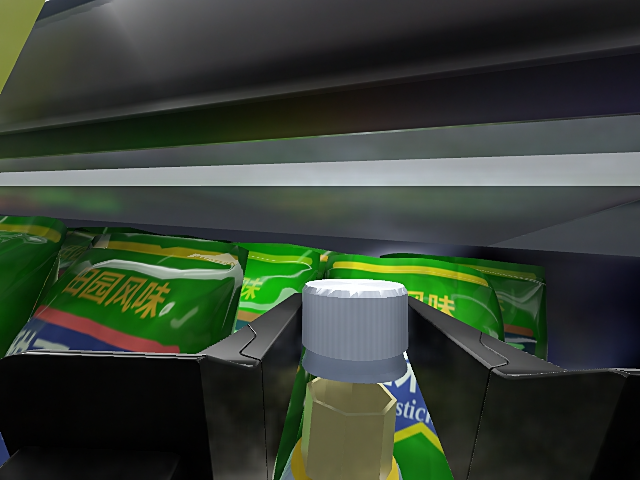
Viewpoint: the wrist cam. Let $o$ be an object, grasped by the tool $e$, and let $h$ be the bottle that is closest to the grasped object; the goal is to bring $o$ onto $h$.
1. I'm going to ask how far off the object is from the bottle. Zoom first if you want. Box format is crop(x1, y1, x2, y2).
crop(250, 240, 480, 470)
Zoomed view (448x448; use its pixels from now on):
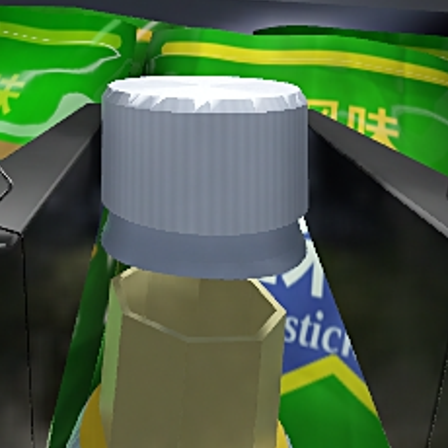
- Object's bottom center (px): x=202, y=231
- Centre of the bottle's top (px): x=195, y=294
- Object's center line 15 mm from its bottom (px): x=202, y=147
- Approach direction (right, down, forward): [-0.09, 0.99, -0.06]
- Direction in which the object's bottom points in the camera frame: [-0.01, 1.00, -0.04]
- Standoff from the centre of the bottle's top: 11.0 mm
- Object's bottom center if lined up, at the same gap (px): x=200, y=232
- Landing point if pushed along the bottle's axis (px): x=196, y=293
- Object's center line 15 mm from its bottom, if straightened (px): x=209, y=147
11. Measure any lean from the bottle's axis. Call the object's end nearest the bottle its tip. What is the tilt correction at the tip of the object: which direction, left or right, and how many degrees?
Left, 5°
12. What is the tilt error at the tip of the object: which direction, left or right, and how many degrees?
Right, 5°
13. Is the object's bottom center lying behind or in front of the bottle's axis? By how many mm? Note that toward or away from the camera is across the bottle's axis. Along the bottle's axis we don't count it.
0.4 mm behind
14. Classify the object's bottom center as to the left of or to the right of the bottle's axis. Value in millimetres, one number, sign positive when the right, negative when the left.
0.2
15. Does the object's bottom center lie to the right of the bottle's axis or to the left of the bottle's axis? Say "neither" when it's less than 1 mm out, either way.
neither
